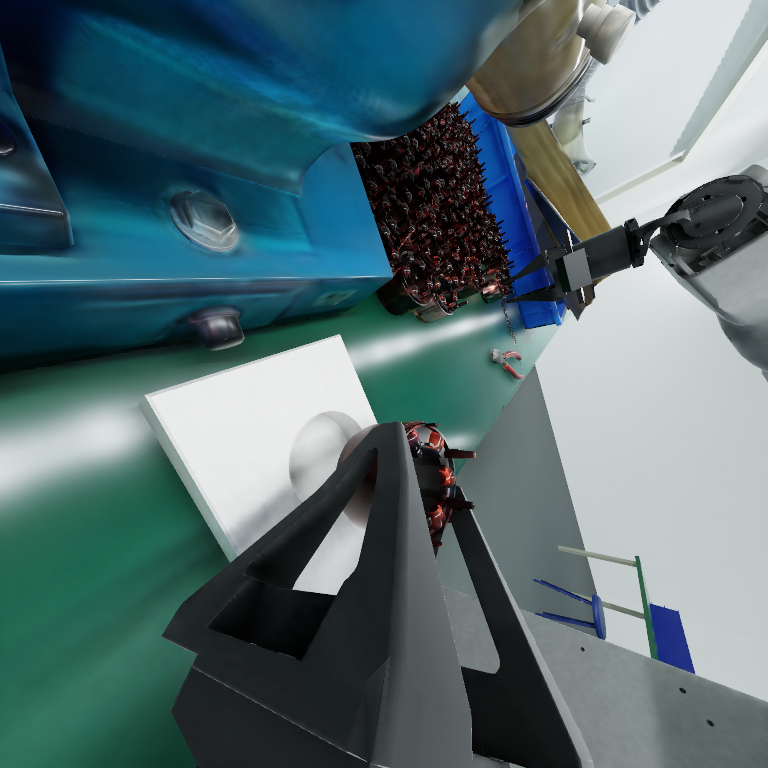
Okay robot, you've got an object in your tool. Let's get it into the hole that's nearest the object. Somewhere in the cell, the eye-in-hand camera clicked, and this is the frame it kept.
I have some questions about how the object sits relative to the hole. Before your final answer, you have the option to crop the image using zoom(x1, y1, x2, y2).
zoom(180, 300, 490, 610)
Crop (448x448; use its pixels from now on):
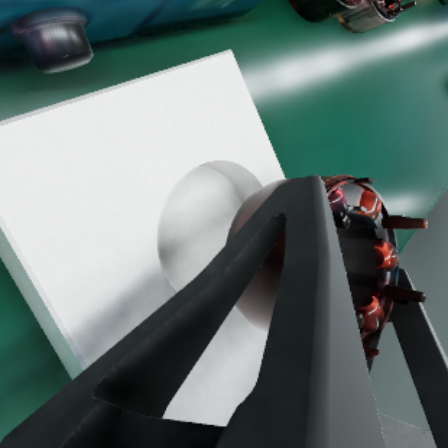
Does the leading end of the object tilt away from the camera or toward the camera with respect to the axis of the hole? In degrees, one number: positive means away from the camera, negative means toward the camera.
0
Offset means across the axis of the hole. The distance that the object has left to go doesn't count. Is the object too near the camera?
No
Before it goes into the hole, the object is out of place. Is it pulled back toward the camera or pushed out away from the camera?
Pushed out
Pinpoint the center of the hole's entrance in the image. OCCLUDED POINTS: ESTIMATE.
(222, 229)
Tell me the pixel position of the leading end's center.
(279, 251)
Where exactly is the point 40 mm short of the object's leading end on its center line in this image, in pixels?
(380, 262)
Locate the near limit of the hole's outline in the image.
(158, 224)
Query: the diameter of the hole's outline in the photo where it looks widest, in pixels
146 px
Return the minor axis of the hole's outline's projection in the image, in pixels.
114 px
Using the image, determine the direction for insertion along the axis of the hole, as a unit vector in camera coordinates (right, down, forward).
[-0.73, 0.18, 0.66]
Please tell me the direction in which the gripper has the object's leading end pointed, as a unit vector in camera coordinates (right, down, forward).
[-0.72, 0.16, 0.67]
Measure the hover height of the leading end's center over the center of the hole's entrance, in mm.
18.1 mm
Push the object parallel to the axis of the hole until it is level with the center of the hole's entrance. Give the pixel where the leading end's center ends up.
(245, 248)
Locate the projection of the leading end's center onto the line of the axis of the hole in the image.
(255, 230)
